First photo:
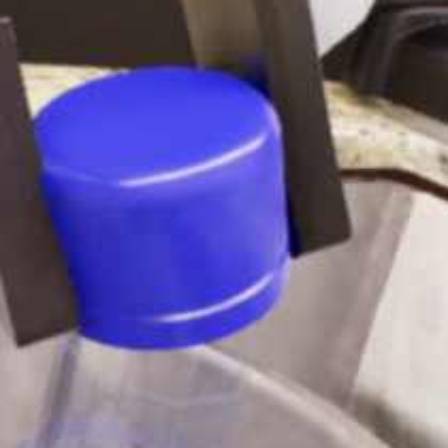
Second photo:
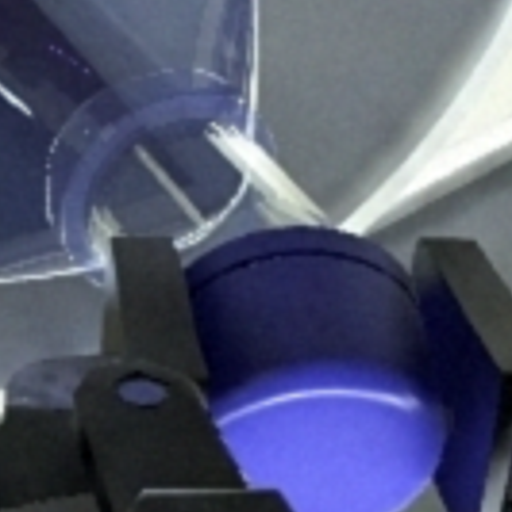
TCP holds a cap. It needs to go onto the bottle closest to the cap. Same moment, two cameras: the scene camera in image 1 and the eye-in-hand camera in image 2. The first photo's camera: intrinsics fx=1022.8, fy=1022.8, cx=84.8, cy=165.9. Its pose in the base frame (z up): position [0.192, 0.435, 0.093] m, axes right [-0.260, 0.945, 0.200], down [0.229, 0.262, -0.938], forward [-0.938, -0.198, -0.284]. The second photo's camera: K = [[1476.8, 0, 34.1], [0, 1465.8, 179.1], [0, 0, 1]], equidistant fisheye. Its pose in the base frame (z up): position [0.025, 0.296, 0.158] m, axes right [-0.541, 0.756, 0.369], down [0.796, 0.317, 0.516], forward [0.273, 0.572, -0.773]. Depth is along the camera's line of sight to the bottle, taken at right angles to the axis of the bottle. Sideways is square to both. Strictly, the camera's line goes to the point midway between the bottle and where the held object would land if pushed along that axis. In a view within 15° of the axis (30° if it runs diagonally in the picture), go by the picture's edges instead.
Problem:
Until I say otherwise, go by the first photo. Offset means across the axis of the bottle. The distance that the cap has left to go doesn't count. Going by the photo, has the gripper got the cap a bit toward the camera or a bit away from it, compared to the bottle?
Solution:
A bit away from the camera, 1 mm.
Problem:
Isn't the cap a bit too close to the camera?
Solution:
No
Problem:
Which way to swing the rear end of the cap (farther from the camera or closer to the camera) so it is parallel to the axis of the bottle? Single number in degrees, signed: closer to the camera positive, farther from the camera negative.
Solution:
-16
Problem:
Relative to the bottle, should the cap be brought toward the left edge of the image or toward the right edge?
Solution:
It should be brought toward the right edge.
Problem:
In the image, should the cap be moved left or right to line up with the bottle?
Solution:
Right
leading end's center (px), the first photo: (163, 270)
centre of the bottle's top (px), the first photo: (156, 352)
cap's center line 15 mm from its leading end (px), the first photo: (152, 168)
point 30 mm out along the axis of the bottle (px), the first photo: (211, 132)
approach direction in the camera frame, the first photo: [-0.20, 0.94, 0.28]
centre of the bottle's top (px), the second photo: (247, 286)
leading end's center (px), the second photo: (286, 326)
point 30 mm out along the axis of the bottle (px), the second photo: (374, 439)
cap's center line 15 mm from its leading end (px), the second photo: (302, 420)
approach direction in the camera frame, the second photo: [-0.37, -0.52, 0.77]
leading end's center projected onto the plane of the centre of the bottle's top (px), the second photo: (244, 275)
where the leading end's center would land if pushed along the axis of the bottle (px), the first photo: (145, 344)
